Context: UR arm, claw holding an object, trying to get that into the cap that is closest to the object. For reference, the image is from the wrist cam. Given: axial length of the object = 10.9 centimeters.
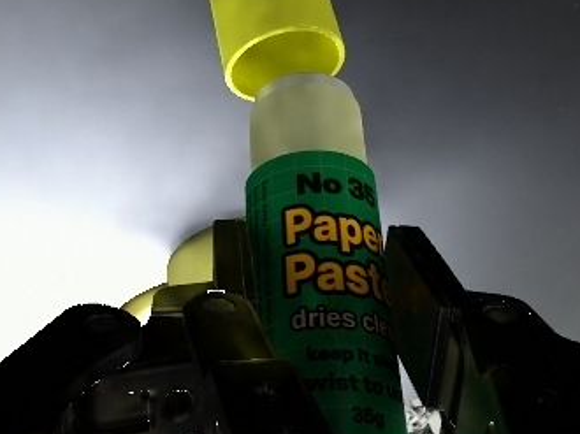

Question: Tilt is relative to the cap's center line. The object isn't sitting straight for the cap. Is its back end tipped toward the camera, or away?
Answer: Toward

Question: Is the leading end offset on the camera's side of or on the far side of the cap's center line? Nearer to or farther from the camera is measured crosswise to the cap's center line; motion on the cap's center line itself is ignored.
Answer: far side

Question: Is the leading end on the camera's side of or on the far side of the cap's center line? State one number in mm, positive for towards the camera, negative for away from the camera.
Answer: -3
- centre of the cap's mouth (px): [285, 67]
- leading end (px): [303, 102]
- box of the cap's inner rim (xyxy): [231, 30, 340, 99]
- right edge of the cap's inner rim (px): [340, 51]
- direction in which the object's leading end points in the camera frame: [0.03, -0.86, 0.52]
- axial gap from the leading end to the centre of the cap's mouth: 10 mm
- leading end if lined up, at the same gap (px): [293, 98]
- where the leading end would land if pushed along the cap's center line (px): [295, 71]
